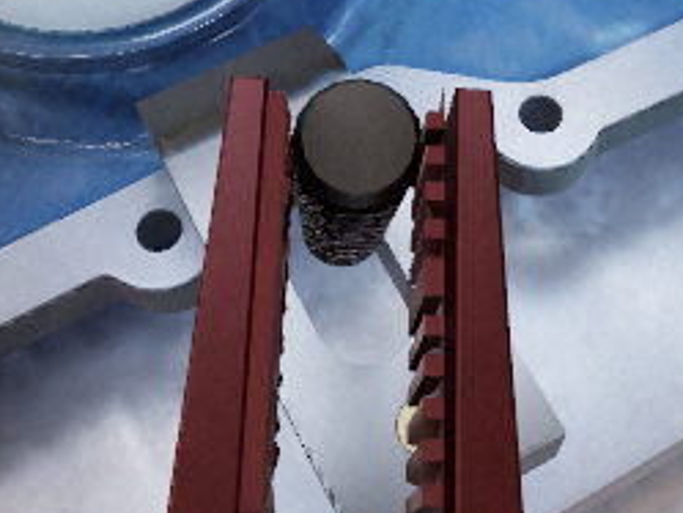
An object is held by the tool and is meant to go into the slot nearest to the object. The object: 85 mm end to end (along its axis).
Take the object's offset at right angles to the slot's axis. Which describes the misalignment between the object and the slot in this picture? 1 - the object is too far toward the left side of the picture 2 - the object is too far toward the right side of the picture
2

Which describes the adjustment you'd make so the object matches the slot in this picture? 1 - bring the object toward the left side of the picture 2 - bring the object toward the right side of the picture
1

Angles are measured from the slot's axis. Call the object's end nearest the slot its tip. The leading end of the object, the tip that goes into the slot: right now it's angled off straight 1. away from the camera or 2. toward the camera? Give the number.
1

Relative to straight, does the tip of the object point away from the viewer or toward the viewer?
away

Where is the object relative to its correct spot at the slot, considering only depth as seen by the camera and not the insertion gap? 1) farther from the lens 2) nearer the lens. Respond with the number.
1

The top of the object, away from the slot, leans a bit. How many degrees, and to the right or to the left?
2° to the right

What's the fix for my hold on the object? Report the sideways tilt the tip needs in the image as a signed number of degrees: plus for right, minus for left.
2°
